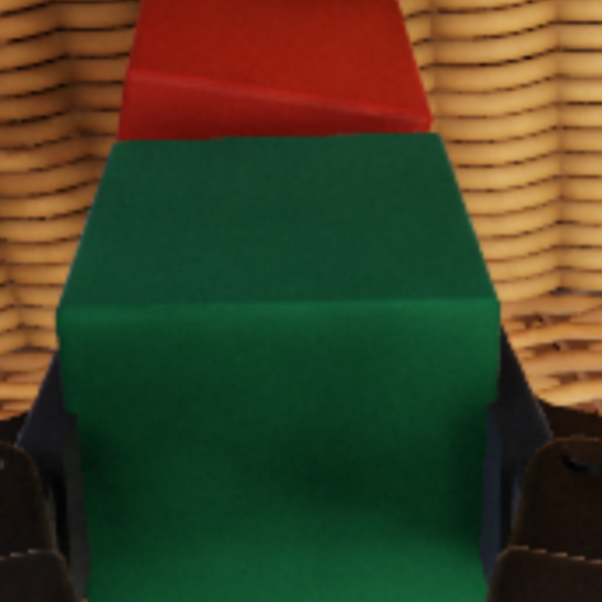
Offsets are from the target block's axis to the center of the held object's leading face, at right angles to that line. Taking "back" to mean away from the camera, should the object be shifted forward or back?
forward

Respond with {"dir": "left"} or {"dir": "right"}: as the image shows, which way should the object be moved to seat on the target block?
{"dir": "left"}

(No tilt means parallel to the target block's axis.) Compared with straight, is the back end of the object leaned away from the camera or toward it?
Toward the camera

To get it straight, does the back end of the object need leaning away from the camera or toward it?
Away from the camera

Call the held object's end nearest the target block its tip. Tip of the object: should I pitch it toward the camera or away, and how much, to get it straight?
Toward, 7°

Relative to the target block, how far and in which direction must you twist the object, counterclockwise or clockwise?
Twist it 12° clockwise.

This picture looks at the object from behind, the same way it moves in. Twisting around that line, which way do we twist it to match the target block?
Clockwise.

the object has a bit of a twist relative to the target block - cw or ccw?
ccw
